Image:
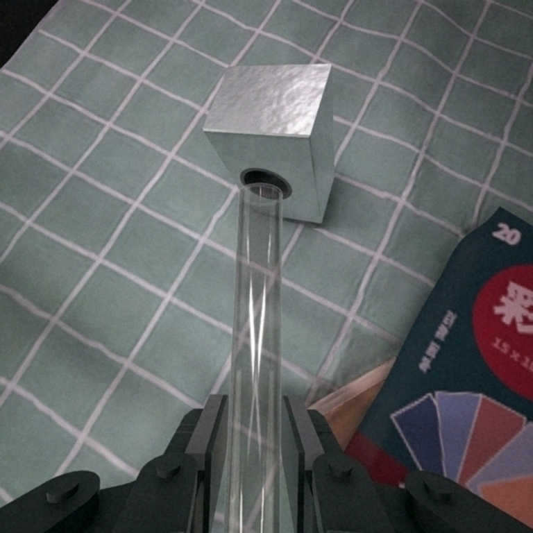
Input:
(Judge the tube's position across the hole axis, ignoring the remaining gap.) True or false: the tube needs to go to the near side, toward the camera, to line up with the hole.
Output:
False
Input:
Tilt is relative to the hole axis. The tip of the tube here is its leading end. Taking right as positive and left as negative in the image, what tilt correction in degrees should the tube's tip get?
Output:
16°
